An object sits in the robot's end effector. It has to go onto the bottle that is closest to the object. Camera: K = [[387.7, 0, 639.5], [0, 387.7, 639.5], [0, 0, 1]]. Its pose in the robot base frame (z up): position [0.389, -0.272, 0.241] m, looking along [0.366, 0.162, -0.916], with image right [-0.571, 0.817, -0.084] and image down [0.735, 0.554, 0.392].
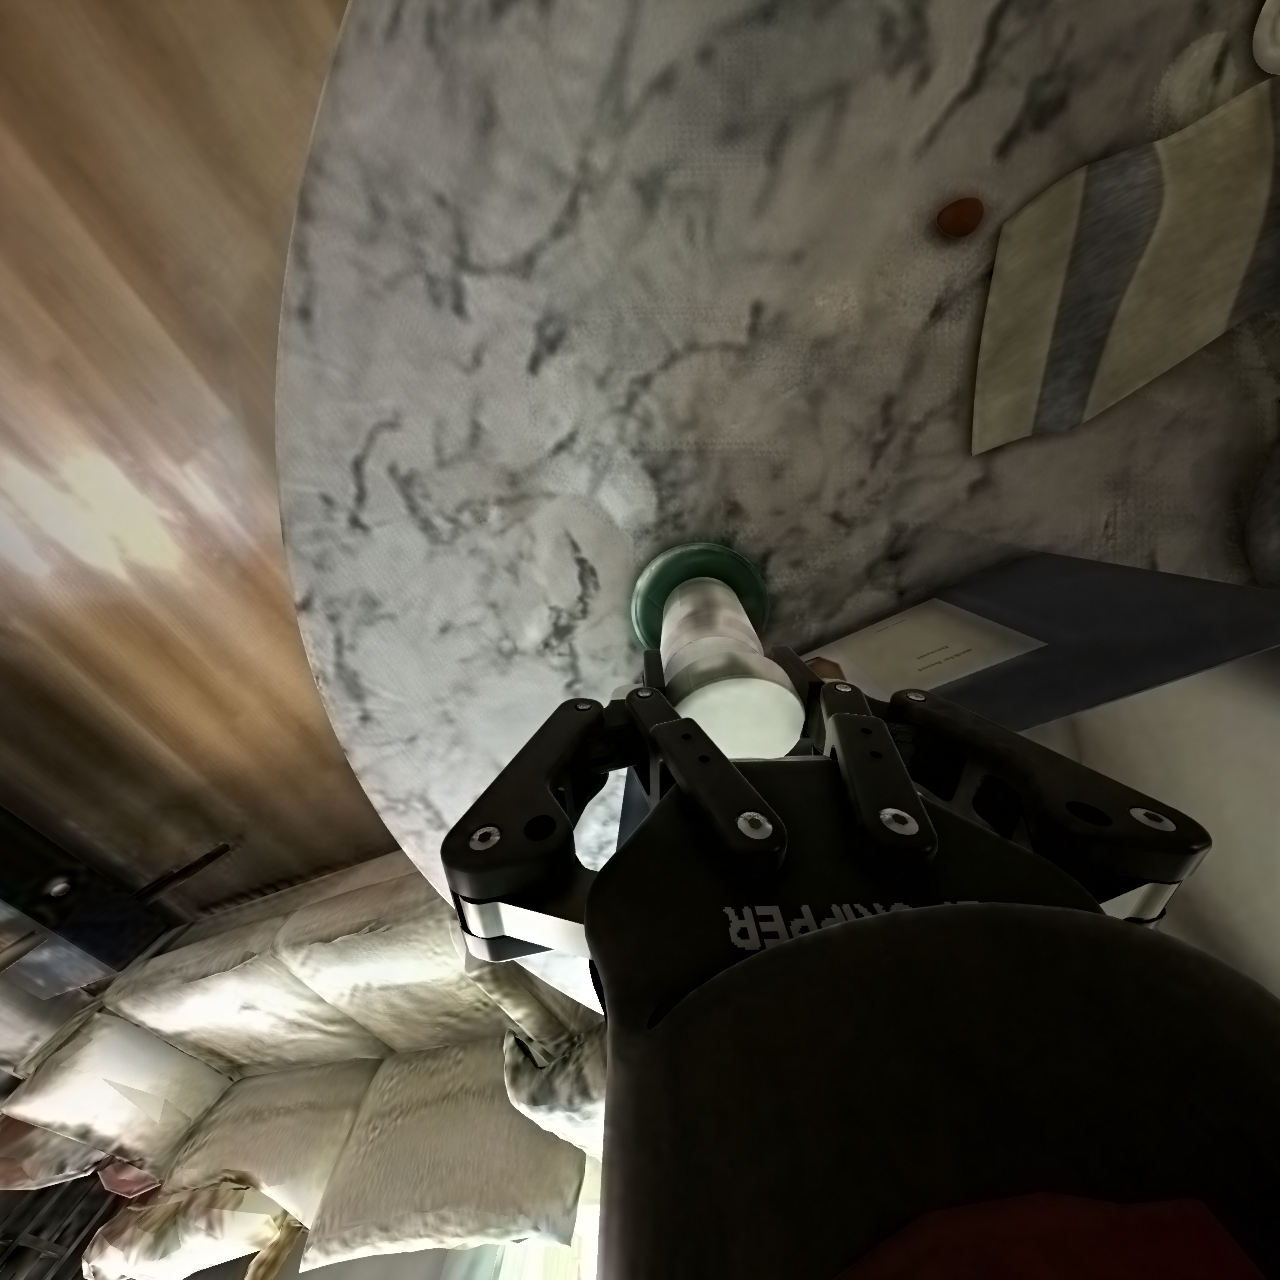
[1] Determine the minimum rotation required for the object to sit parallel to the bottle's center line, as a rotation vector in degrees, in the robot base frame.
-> [11, -5, 0]

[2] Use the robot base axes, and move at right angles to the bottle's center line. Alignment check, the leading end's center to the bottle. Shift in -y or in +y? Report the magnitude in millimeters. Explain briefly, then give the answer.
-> Move right ≈ -2.3 mm, along [-0.76, 0.65, 0.00]
Move away from the camera ≈ 0.4 mm, along [0.65, 0.76, 0.00]
y: -2.3 × 0.65 + 0.4 × 0.76 = -1.2 mm
=> -y, 1.2 mm

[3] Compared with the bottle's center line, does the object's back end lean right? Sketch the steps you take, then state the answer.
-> Leading end at [725, 705]
10 mm back along its center line: [731, 725]
If it were straight, that would be at [729, 721]
The difference has a component of 1.6 px right
At about 2.9 px/mm, that's 1.6 / 2.9 = 0.6 mm
Its back end leans asin(0.6 / 10) = 3° that way, so its leading end points left
=> yes

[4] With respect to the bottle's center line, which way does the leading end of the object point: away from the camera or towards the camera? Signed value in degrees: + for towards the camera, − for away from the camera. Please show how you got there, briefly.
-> Leading end at [725, 705]
10 mm back along its center line: [731, 725]
If it were straight, that would be at [729, 721]
The difference has a component of 4.7 px away from the camera
At about 2.38 px/mm, that's 4.7 / 2.38 = 2.0 mm
Its back end leans asin(2.0 / 10) = 12° that way, so its leading end points towards the camera
=> 12

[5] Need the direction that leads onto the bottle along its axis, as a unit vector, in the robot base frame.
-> [0.00, 0.00, -1.00]

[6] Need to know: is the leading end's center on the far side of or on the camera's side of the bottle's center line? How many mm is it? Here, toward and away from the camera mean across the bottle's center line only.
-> camera's side, 0.4 mm

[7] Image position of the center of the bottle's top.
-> [715, 684]

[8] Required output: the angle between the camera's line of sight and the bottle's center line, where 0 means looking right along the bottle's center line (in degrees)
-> 30°

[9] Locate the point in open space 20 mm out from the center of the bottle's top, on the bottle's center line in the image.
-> [720, 711]

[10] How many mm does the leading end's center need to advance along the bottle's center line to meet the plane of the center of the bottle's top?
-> 17.6 mm

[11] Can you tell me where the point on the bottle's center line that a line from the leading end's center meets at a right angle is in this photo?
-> [719, 707]

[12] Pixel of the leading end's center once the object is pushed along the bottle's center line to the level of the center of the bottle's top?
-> [720, 682]

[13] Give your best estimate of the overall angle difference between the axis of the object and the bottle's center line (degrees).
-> 12°

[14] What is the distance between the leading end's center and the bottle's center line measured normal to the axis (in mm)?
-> 2.4 mm
